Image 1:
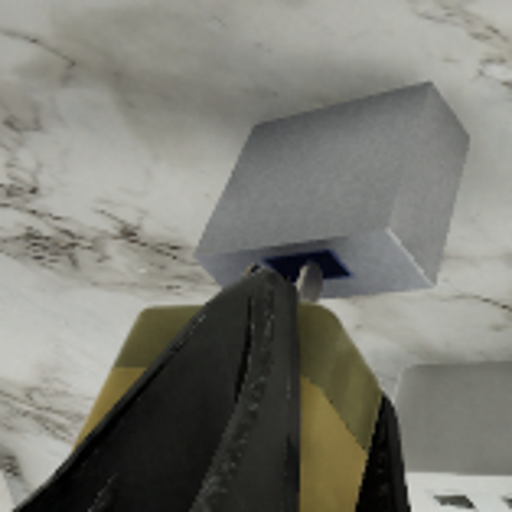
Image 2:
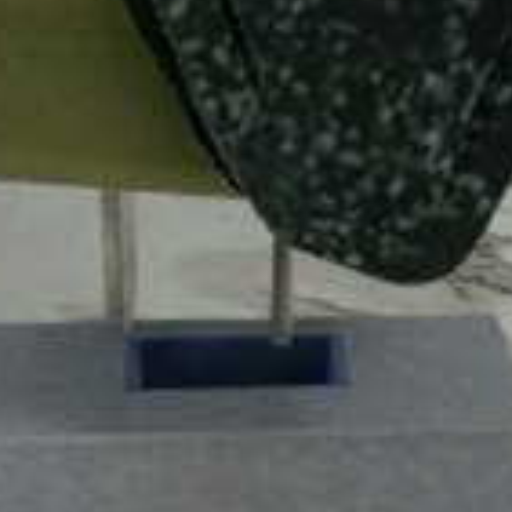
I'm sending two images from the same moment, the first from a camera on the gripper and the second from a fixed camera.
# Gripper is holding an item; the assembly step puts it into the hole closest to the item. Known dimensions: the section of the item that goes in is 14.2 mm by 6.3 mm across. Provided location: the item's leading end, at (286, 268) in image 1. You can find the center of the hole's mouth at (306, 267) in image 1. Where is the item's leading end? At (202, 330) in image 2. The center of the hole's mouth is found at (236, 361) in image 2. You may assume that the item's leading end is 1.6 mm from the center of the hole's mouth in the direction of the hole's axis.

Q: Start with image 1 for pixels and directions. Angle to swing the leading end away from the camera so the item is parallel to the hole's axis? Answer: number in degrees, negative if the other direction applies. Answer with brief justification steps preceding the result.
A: If it were straight, the item would be seen about 59° from end-on
It's seen about 57° from end-on
Its tail end leans 59 - 57 = 2° nearer to the camera, so its leading end points further from the camera
Answer: -2
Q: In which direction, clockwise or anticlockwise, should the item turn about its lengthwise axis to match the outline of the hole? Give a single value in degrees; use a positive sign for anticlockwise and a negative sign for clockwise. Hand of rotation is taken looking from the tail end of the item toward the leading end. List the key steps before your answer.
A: Across its leading end, its midline runs from (255, 269) to (319, 266)
Matched to the hole, that would run from (258, 272) to (317, 263)
So it's rolled about 8° clockwise
Answer: 8
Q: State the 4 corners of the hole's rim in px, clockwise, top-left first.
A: (265, 259), (329, 250), (350, 275), (286, 283)
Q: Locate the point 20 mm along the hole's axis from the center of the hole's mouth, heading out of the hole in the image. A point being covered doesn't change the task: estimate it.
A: (272, 363)
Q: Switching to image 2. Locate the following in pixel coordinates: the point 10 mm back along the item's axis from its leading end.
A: (202, 214)
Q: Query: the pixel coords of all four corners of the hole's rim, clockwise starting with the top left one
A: (139, 340), (329, 336), (337, 384), (135, 389)
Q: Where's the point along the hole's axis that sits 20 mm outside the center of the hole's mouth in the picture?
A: (230, 119)
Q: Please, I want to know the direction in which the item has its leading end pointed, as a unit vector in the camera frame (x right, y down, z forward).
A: [-0.07, 0.85, 0.53]
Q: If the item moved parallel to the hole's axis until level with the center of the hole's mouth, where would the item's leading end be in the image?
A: (202, 347)
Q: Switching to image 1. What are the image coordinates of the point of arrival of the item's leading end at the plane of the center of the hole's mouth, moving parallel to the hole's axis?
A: (289, 261)
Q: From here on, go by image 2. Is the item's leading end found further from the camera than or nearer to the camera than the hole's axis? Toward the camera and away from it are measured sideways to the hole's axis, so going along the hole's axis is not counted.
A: further
